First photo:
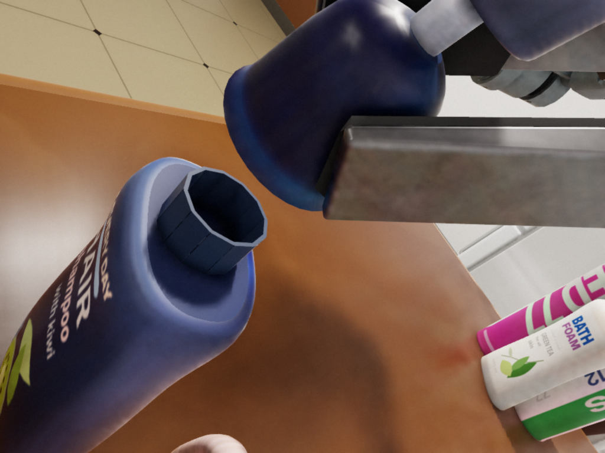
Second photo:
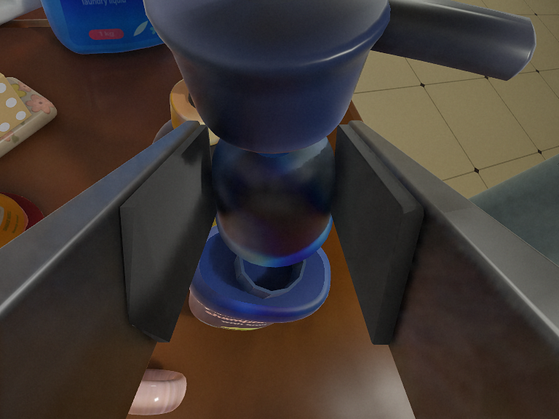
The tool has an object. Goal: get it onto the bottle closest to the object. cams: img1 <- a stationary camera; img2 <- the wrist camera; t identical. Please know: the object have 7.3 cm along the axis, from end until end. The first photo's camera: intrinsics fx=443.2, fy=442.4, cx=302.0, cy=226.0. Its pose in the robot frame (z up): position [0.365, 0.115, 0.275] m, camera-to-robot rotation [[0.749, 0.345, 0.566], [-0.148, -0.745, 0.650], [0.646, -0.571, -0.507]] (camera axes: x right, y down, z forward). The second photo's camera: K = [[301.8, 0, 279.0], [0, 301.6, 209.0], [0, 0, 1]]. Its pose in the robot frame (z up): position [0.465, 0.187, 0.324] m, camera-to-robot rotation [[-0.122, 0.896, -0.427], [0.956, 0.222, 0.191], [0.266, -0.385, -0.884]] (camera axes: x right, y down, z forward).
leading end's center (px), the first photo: (293, 135)
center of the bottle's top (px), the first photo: (228, 205)
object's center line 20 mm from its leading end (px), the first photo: (351, 92)
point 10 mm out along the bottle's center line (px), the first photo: (246, 186)
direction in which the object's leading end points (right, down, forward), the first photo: [-0.66, 0.36, 0.66]
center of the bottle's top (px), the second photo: (273, 258)
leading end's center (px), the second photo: (274, 209)
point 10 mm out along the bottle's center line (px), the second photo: (279, 253)
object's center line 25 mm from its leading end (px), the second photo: (273, 170)
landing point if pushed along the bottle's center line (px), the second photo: (253, 241)
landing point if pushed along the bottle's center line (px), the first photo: (211, 222)
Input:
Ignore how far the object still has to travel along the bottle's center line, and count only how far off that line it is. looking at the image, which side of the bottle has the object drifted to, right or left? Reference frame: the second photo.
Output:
left
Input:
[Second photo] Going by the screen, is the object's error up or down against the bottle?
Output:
The error is up on the screen.
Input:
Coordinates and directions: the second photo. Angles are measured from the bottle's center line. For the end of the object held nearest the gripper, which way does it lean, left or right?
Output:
left
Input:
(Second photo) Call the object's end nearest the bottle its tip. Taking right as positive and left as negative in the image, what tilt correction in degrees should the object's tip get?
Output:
-15°
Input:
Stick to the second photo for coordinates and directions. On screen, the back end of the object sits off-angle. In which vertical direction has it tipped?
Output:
Up
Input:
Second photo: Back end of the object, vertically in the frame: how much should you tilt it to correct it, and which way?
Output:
2°, down
